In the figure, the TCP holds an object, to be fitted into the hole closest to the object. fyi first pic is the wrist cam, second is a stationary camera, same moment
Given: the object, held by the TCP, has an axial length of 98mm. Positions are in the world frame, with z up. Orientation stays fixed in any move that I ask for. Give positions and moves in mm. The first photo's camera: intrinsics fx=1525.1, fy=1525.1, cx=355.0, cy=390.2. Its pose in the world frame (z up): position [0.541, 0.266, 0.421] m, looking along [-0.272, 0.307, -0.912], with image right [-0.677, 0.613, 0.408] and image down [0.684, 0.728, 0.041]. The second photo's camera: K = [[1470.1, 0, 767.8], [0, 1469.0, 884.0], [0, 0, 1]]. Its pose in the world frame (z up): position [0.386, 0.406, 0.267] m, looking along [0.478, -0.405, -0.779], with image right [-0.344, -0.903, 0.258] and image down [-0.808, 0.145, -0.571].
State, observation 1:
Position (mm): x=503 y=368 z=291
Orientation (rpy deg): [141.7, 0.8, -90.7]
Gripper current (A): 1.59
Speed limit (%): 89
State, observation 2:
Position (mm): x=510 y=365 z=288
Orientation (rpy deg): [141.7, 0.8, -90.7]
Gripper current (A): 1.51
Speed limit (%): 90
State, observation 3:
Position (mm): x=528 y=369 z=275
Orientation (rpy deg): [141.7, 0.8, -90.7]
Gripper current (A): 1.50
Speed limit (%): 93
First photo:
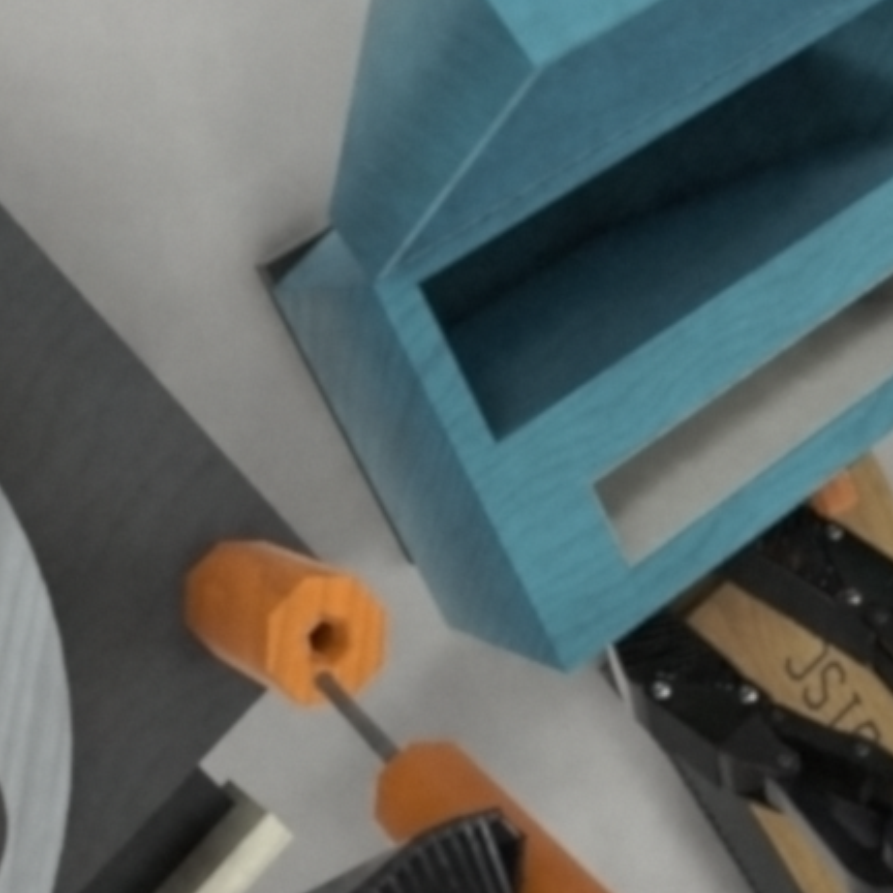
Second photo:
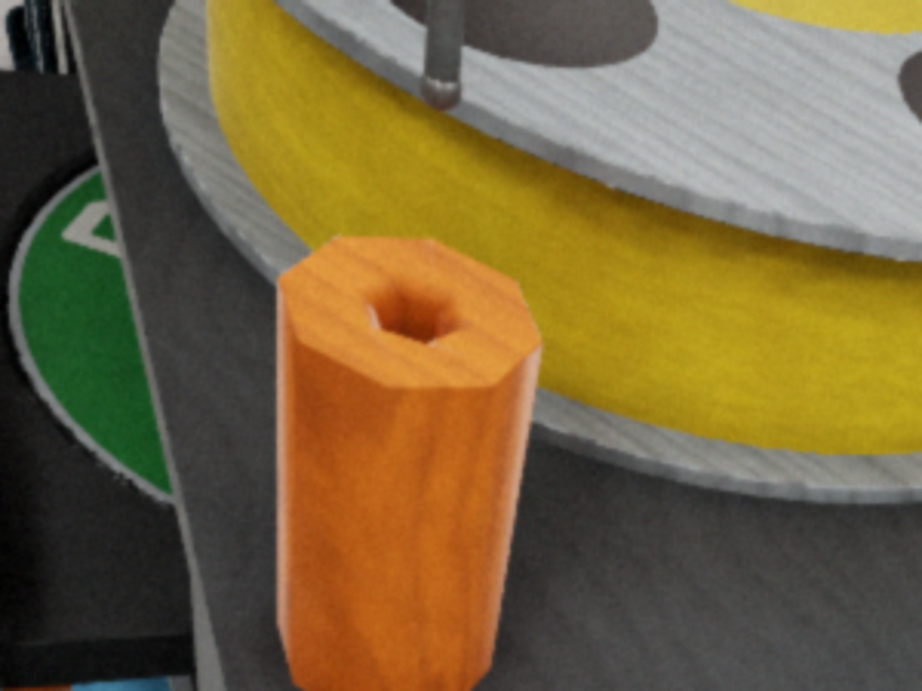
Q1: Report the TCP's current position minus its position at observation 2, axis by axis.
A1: x=18 y=4 z=-13
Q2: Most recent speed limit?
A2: 93%
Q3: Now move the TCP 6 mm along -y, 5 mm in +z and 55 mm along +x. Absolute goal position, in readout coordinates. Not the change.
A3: x=583 y=363 z=280
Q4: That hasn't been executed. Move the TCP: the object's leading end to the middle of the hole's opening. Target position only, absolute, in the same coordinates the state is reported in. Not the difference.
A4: x=521 y=372 z=261
